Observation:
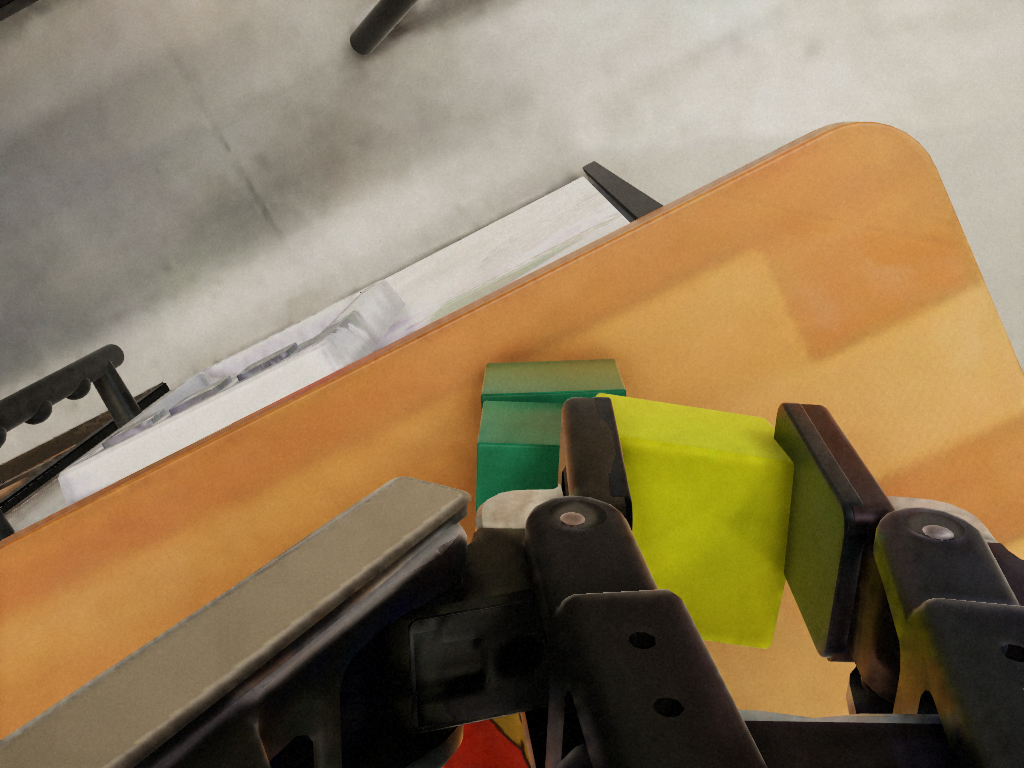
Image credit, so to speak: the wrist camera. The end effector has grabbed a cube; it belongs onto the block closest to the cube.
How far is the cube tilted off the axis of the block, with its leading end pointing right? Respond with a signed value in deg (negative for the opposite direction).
-1
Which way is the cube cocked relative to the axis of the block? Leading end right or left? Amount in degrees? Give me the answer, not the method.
1° left
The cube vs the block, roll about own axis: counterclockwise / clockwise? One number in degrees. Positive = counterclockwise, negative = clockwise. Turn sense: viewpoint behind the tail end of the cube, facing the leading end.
-7
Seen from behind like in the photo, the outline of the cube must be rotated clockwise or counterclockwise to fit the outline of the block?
counterclockwise
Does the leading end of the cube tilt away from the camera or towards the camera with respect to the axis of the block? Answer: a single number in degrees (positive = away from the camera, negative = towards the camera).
0
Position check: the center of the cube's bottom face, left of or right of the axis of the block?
right
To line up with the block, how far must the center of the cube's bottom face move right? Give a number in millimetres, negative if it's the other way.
-19.7
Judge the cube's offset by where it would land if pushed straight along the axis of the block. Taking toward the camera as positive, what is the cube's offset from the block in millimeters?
5.8 mm
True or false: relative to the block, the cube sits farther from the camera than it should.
False
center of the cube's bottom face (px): (666, 486)
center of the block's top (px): (557, 524)
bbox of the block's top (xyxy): [472, 442, 645, 603]
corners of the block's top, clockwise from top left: (476, 442), (645, 447), (635, 603), (472, 598)
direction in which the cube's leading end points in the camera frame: [0.00, -0.23, 0.97]
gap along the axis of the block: 8.0 mm
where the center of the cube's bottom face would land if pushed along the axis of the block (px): (660, 471)
